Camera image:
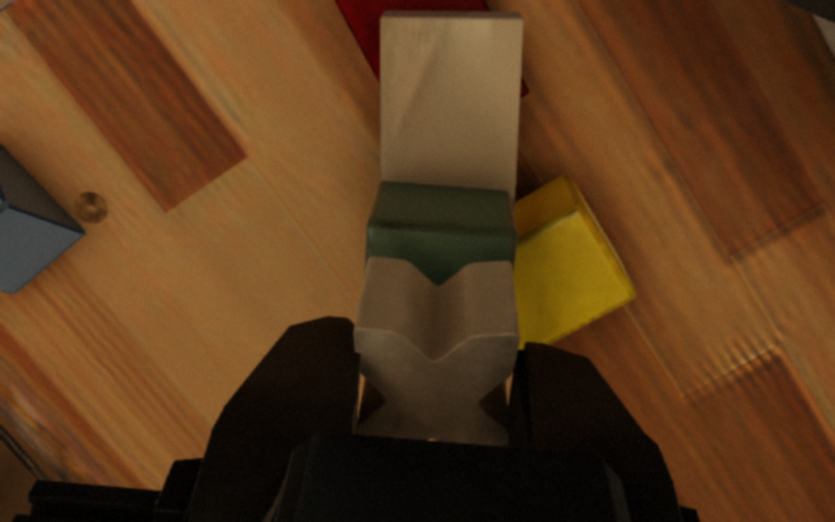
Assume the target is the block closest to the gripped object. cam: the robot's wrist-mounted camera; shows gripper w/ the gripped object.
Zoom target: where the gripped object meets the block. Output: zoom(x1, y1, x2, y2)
zoom(220, 110, 630, 520)
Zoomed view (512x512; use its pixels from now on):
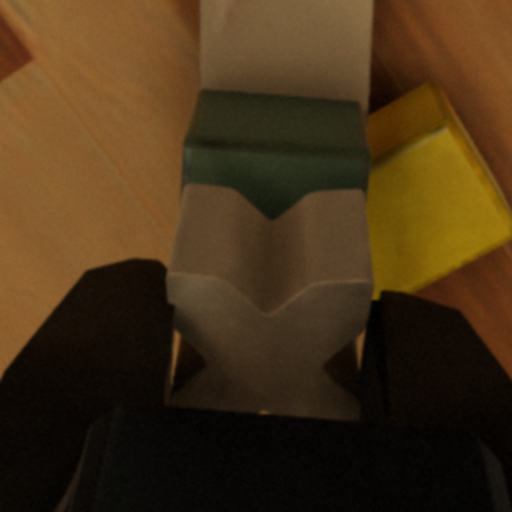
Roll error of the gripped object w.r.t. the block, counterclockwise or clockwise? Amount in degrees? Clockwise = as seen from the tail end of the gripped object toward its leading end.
counterclockwise, 3°
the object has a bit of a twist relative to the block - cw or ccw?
ccw
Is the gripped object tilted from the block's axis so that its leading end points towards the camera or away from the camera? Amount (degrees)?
towards, 6°
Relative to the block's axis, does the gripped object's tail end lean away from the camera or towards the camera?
away
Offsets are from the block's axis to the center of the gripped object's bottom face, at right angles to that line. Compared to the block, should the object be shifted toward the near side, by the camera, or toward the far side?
Toward the far side, 3 mm.
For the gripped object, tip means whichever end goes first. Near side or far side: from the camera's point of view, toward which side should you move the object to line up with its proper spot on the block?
Far side
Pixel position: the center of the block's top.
(270, 235)
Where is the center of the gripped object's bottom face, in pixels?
(271, 264)
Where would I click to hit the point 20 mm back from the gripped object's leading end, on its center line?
(267, 344)
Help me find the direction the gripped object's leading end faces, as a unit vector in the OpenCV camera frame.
[0.04, -0.44, 0.90]
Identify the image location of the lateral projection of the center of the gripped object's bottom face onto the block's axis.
(268, 286)
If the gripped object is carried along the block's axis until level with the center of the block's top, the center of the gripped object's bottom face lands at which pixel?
(272, 214)
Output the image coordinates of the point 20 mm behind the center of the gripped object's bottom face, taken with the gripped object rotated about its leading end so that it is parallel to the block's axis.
(269, 330)
